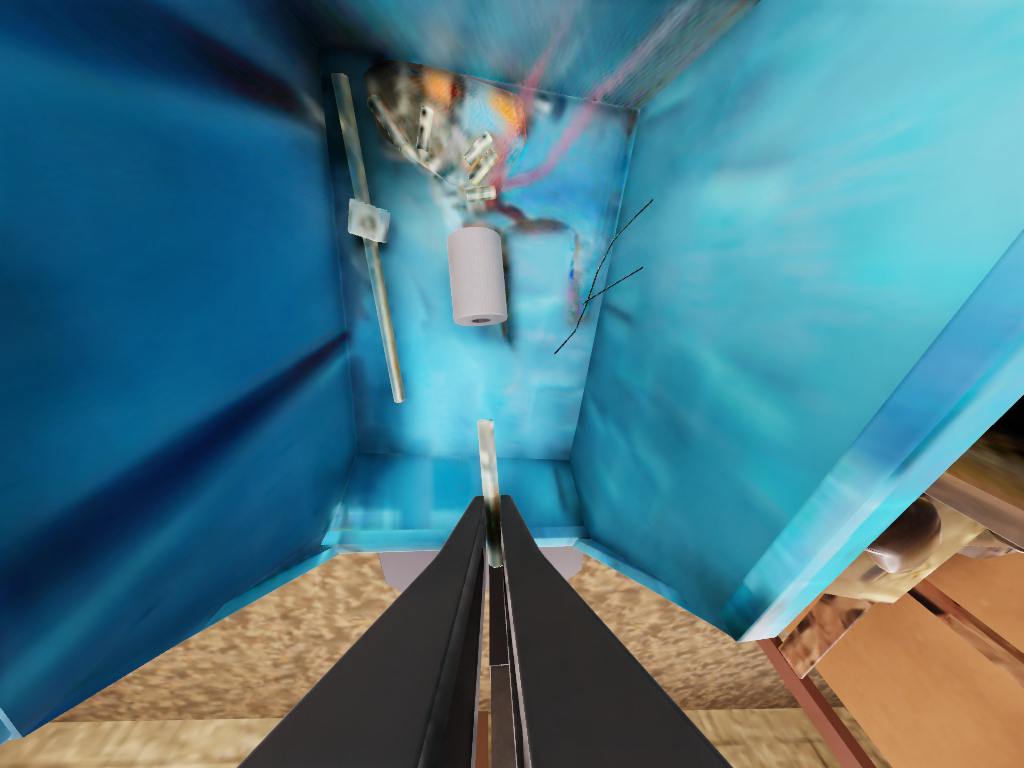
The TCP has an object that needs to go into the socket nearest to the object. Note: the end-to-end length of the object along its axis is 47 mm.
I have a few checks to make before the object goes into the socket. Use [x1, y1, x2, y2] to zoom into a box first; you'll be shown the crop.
[340, 260, 610, 530]
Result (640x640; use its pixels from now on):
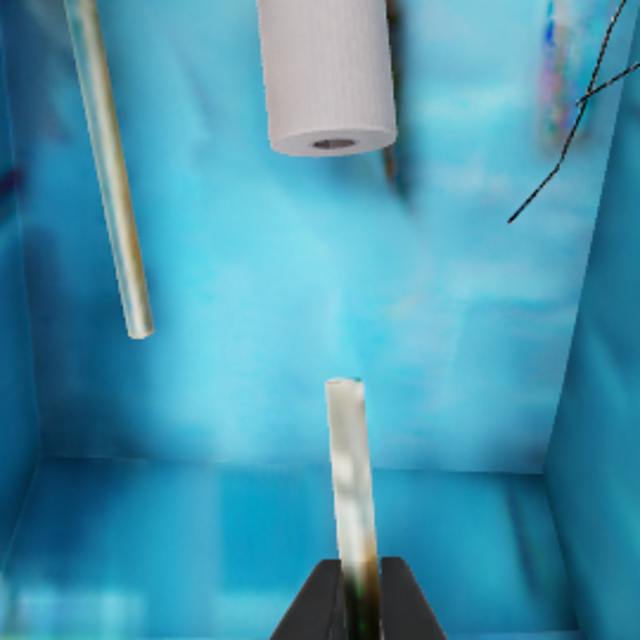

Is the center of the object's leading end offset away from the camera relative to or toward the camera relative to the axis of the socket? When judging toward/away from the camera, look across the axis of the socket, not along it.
Toward

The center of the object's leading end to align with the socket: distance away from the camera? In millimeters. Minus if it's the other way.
6.2

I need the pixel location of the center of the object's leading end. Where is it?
[343, 378]

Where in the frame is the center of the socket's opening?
[334, 143]

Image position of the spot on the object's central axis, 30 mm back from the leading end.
[361, 596]

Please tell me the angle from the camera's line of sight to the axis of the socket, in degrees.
78.0 degrees

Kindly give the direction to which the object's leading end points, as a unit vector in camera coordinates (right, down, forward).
[-0.08, -1.00, 0.01]

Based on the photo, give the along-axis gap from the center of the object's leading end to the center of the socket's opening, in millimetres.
33.7 mm

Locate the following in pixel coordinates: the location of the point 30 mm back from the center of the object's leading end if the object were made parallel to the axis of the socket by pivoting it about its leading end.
[363, 595]

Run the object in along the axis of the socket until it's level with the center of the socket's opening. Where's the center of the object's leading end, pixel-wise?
[322, 135]
